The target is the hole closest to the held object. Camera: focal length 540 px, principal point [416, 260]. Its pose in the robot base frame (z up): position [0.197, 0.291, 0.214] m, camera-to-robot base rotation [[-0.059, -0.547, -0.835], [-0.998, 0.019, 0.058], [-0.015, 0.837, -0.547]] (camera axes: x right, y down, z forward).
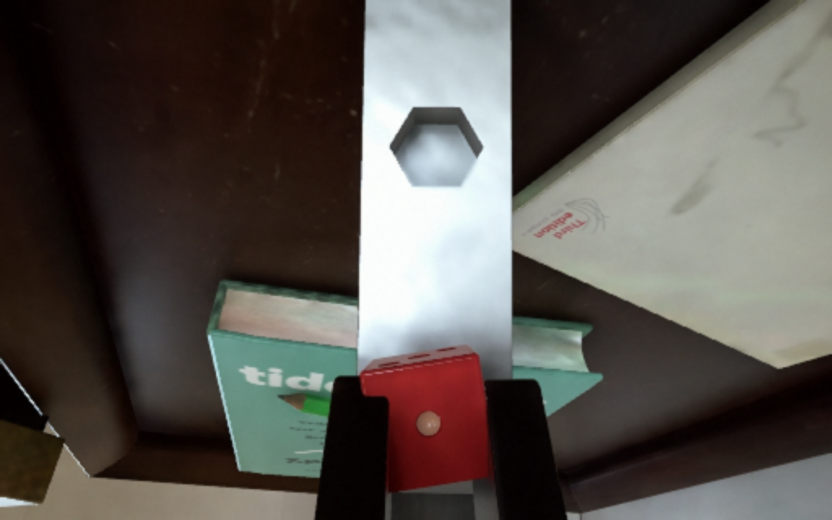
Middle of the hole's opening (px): [433, 441]
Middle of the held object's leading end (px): [427, 401]
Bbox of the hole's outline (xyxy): [382, 390, 483, 494]
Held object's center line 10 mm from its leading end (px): [428, 415]
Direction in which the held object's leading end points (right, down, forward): [0.01, 0.08, 1.00]
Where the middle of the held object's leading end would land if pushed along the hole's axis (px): [427, 393]
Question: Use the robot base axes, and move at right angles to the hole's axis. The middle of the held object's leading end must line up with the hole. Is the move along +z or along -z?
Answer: +z
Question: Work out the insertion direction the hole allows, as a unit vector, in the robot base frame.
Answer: [-0.88, 0.04, -0.47]
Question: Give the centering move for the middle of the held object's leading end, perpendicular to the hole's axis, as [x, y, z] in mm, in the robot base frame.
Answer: [-3.7, -0.8, 6.7]
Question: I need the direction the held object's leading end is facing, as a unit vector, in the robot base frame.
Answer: [-0.88, 0.04, -0.48]
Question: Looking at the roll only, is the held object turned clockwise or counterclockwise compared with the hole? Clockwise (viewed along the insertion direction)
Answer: Counterclockwise
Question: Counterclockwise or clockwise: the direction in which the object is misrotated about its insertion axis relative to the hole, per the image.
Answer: counterclockwise
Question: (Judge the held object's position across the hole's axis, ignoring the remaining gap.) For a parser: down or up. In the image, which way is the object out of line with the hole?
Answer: up
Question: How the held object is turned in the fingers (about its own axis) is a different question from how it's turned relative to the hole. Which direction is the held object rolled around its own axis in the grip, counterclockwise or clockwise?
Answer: Counterclockwise
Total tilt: 0°
